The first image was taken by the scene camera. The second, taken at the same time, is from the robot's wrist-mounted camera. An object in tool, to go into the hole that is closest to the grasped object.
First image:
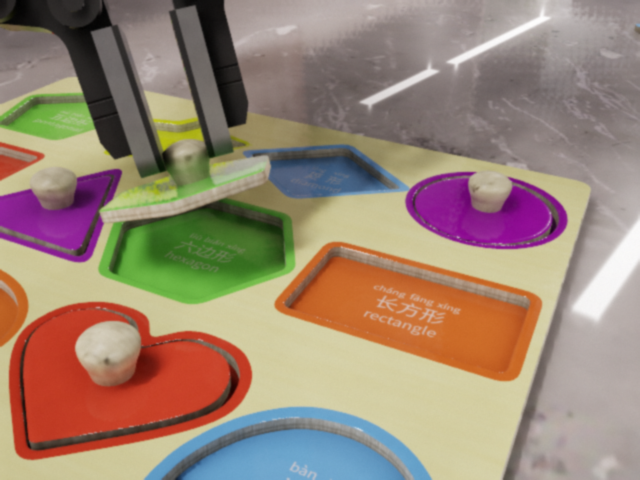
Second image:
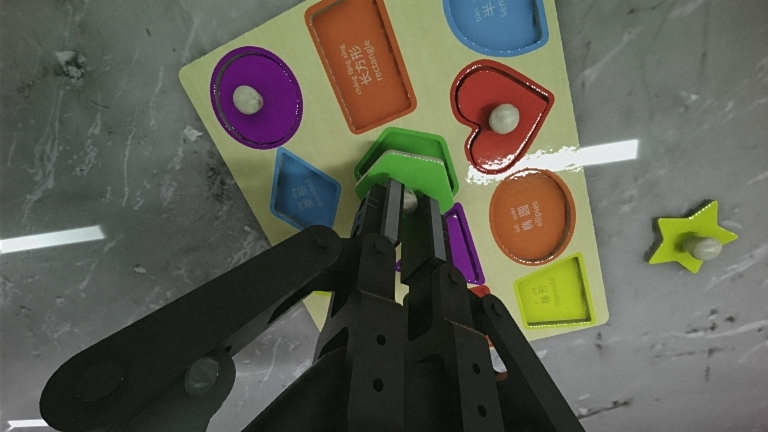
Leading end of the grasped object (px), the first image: (191, 193)
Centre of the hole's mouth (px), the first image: (201, 242)
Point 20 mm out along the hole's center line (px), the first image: (196, 178)
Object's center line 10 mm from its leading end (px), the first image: (180, 158)
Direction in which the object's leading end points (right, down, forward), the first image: [0.24, 0.93, 0.27]
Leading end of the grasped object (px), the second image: (405, 192)
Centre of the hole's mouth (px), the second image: (406, 179)
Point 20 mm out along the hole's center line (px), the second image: (406, 188)
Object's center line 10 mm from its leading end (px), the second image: (405, 205)
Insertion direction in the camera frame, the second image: [0.08, -0.33, 0.94]
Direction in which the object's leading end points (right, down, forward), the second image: [0.06, -0.66, 0.75]
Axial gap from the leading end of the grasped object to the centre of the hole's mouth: 13.8 mm
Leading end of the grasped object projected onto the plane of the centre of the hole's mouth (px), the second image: (405, 186)
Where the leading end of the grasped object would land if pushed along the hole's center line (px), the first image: (194, 236)
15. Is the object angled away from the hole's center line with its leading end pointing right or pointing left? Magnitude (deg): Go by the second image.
Left, 1 deg
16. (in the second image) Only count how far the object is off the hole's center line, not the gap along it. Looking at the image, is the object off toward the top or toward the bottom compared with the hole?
It's off toward the bottom of the image.
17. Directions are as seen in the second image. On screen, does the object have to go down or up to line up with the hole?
Up
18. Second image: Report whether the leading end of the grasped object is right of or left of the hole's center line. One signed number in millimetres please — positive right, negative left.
-0.4
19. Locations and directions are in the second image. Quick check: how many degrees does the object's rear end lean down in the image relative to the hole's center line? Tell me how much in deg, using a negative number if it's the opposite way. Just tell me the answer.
22
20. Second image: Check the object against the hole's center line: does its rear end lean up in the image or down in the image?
Down
